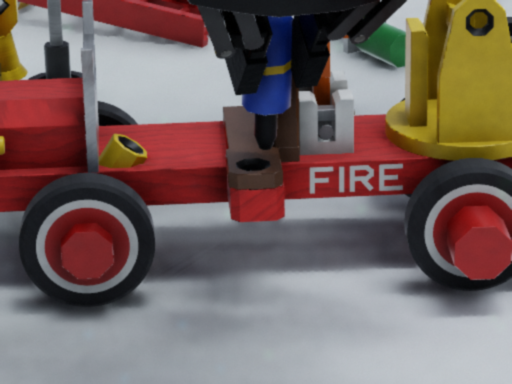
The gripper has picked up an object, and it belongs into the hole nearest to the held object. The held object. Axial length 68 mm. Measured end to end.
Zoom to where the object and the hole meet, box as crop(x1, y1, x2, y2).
crop(190, 40, 340, 190)
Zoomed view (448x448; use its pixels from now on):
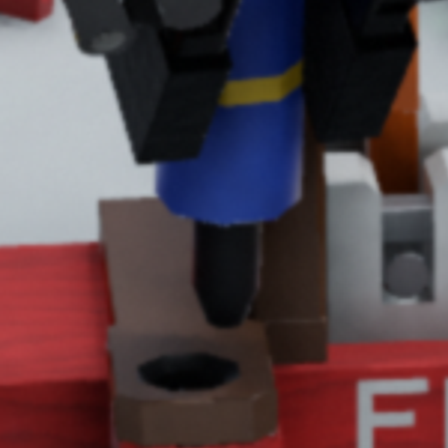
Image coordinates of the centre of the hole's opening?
(188, 372)
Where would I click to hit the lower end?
(225, 322)
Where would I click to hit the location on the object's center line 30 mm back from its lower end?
(229, 86)
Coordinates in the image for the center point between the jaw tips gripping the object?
(235, 92)
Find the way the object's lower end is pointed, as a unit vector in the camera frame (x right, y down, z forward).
[-0.02, 0.90, 0.43]
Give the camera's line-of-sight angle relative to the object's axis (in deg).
66 deg
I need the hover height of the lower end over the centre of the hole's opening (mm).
4.4 mm
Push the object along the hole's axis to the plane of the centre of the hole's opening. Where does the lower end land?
(225, 356)
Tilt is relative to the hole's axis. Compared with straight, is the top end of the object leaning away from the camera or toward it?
Toward
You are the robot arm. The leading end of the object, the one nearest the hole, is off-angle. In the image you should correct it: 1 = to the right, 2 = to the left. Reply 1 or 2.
1
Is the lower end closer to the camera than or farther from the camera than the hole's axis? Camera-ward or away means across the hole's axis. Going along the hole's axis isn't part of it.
farther
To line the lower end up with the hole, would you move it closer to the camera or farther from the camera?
closer
